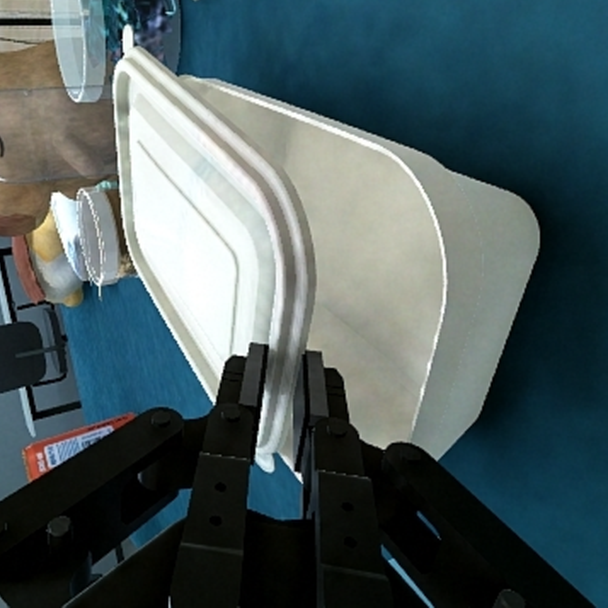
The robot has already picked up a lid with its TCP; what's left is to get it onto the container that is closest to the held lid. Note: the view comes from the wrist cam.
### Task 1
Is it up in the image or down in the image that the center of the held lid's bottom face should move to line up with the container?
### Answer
down
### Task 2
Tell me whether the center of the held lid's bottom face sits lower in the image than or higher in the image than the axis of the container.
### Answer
higher
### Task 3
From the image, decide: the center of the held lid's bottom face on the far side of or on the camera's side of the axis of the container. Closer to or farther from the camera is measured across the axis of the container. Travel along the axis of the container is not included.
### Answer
far side
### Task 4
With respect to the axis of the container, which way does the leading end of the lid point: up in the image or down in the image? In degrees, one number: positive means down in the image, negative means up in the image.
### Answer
-3
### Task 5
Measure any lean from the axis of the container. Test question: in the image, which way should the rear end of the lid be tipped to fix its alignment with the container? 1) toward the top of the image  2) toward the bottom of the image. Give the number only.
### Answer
1
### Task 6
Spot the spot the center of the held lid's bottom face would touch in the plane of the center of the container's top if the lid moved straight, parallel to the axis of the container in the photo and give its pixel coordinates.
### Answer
(204, 232)
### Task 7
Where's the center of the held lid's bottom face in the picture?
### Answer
(192, 234)
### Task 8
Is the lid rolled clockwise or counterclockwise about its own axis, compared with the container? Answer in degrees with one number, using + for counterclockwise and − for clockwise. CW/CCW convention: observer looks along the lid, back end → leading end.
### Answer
-10
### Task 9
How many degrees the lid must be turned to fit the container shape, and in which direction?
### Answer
10° counterclockwise
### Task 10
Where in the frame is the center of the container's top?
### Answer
(250, 274)
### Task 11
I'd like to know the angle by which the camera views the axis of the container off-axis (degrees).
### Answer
63
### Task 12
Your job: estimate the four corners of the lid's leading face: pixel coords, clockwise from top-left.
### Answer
(122, 17), (340, 204), (275, 487), (134, 247)
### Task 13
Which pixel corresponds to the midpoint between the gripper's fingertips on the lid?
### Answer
(280, 381)
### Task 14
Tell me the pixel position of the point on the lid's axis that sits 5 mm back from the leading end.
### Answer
(182, 236)
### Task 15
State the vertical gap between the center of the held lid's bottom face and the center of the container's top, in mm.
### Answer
5.8
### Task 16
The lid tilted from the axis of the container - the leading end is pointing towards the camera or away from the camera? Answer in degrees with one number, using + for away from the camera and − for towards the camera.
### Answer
-2
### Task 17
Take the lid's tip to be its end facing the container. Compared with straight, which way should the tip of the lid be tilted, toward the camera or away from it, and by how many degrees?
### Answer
Away from the camera, 2°
